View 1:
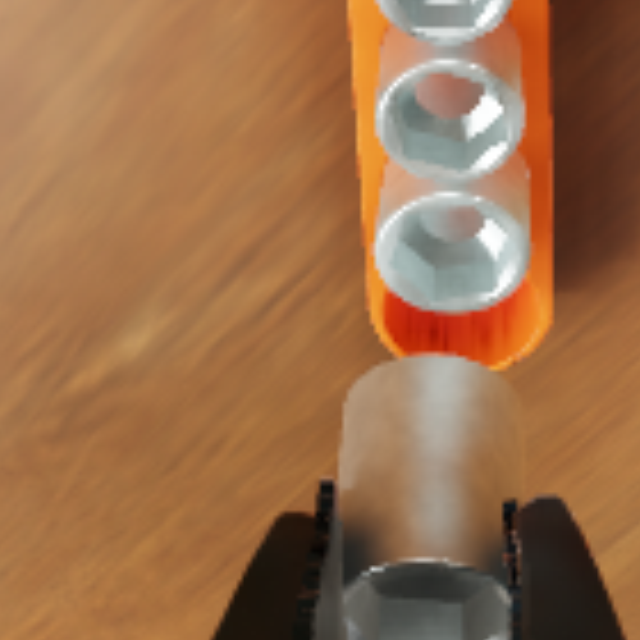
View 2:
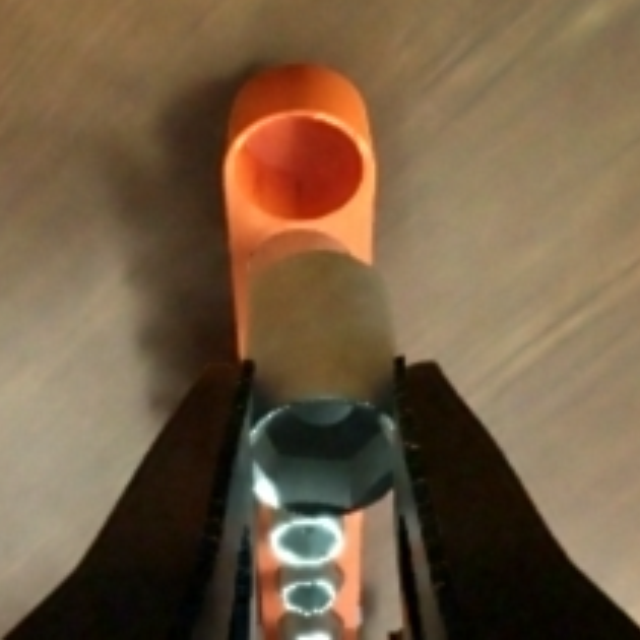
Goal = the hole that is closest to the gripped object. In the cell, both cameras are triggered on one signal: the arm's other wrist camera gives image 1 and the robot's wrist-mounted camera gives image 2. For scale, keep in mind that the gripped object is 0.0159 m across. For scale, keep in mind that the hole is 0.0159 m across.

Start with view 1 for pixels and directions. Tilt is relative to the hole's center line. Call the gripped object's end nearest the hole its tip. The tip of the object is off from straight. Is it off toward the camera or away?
toward
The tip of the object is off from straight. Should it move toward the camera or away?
away
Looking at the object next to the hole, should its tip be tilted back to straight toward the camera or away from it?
Its tip should be tilted back away from the camera.
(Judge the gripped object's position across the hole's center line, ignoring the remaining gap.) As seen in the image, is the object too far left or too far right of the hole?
Too far left
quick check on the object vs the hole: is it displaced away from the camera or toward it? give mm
toward the camera, 4.7 mm
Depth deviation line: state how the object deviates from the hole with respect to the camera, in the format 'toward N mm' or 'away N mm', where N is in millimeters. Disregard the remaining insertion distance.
toward 4.7 mm
